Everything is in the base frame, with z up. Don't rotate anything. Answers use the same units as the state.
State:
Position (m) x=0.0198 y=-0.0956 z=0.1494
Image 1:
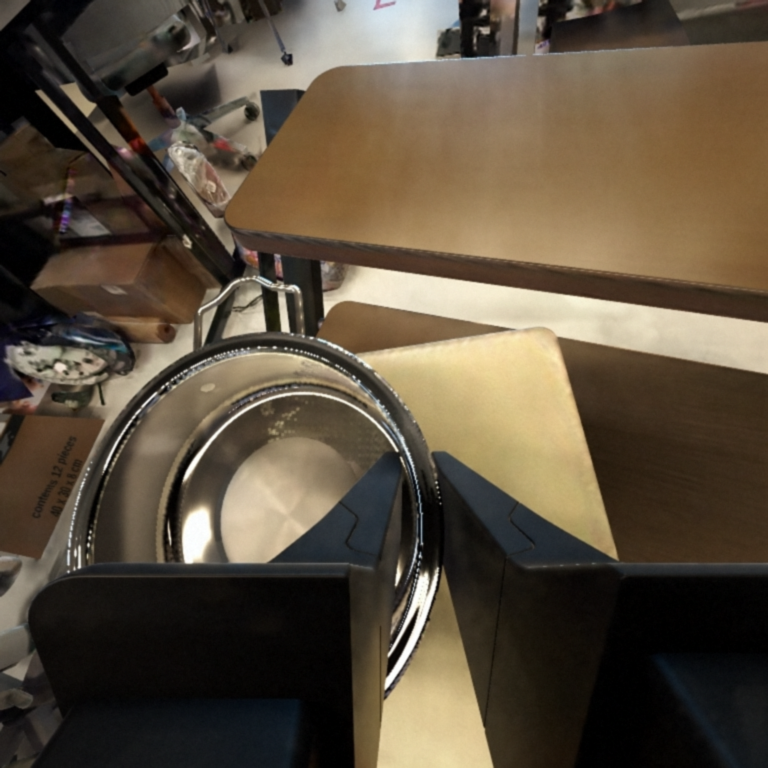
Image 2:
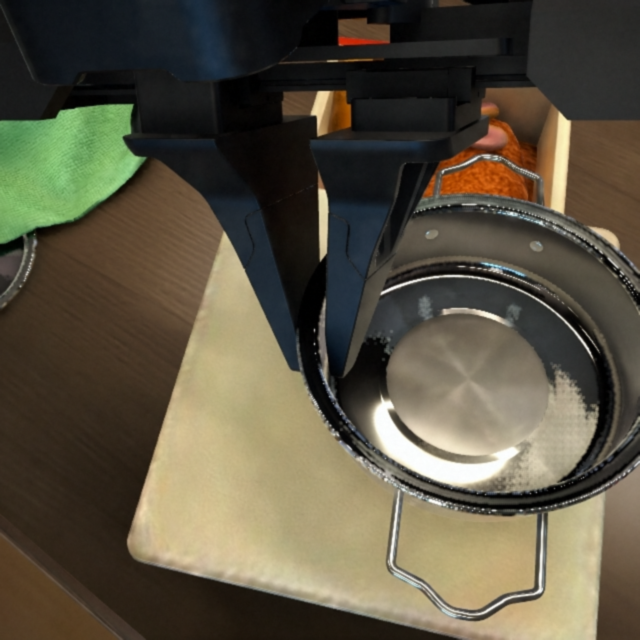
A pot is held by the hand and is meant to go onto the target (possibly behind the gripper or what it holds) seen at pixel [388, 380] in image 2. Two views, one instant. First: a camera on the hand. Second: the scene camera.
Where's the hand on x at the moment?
0.0198 m
